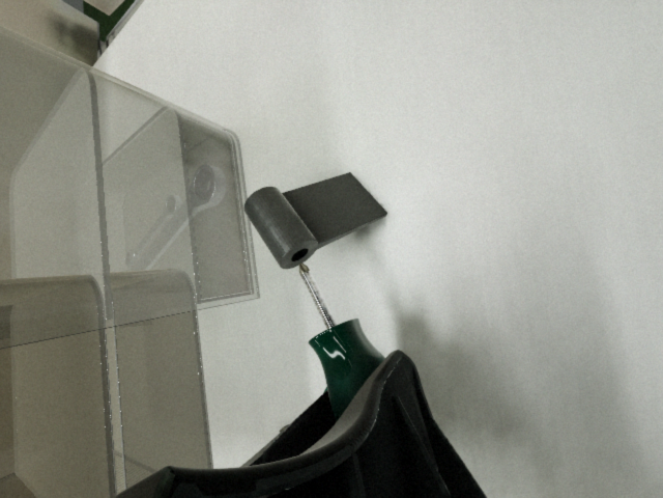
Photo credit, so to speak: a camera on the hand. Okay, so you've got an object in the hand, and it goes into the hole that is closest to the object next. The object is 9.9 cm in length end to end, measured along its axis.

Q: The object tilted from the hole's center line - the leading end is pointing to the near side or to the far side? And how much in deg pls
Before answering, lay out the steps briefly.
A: If it were straight, the object would be seen about 68° from end-on
It's seen about 70° from end-on
Its tail end leans 70 - 68 = 2° to the far side, so its leading end points to the near side
Answer: 2° to the near side

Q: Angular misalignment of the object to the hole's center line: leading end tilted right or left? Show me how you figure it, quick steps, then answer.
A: Leading end at [300, 263]
50 mm back along its center line: [341, 347]
If it were straight, that would be at [352, 339]
The difference has a component of 13.6 px left
At about 2.01 px/mm, that's 13.6 / 2.01 = 6.8 mm
Its tail end leans asin(6.8 / 50) = 8° that way, so its leading end points right
Answer: Right

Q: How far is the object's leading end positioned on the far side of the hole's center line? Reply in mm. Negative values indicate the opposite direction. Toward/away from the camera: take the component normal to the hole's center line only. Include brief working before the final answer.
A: Leading end at [300, 263], hole at [299, 255]
Gap along the axis ≈ 2.2 mm
Pushed straight in, it lands at [298, 260]
Its miss has a component of 4.2 px to the far side
Scale that way ≈ 0.71 px/mm
Offset = 4.2 / 0.71 = 5.9 mm
Answer: 5.9

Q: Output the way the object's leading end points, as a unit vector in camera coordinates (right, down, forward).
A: [-0.45, -0.82, 0.34]

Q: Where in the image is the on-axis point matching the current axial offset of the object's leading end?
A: [301, 258]
